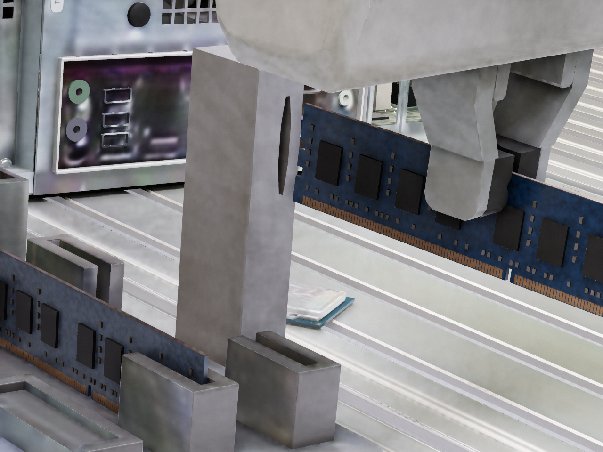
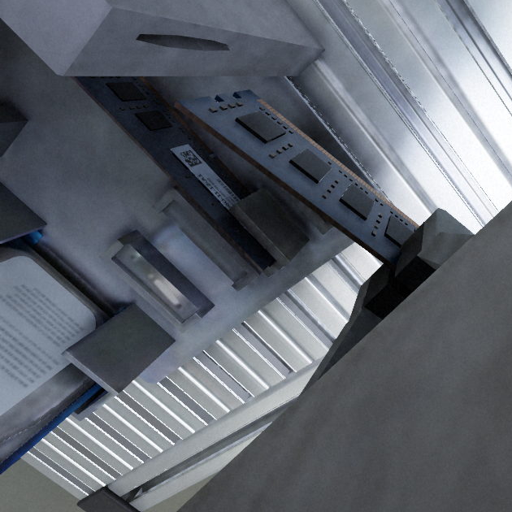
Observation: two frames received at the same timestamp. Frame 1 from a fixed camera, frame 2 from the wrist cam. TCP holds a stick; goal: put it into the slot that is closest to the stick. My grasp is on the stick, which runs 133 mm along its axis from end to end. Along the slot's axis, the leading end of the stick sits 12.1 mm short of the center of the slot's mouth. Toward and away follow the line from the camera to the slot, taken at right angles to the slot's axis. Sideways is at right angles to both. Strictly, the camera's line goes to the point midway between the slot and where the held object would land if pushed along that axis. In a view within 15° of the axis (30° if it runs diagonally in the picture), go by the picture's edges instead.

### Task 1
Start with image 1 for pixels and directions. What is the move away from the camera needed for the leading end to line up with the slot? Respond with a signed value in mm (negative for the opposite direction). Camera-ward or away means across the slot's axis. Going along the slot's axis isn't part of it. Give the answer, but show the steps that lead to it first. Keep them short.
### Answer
Image 1: leading end at (300, 152), slot at (284, 146)
Image 2: leading end at (217, 96), slot at (193, 43)
Let g be the gap along the axis, d the offset away from image 1's camera, and s the offset downward in image 1
s ≈ 0.1 mm
In image 1 it looks 4.9 mm out along the axis: 0.65 g + 0.76 d = 4.9
In image 2 it looks 11.2 mm out along the axis: 0.91 g - 0.05 d + 0.42 s = 11.2
Solving: g = 12.0 mm, d = -3.9 mm
Final answer: 3.9

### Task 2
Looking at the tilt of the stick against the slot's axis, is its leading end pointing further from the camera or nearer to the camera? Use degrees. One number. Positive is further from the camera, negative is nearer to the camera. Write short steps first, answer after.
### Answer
If it were straight, the stick would be seen about 41° from end-on
It's seen about 53° from end-on
Its back end leans 53 - 41 = 12° further from the camera, so its leading end points nearer to the camera
Final answer: -12
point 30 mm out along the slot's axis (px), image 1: (348, 169)
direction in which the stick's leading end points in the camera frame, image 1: [-0.75, -0.29, 0.59]
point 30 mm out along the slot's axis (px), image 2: (281, 144)
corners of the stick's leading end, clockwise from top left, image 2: (176, 101), (249, 89), (247, 93), (173, 106)
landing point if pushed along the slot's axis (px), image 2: (180, 54)
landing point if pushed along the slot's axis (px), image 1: (274, 143)
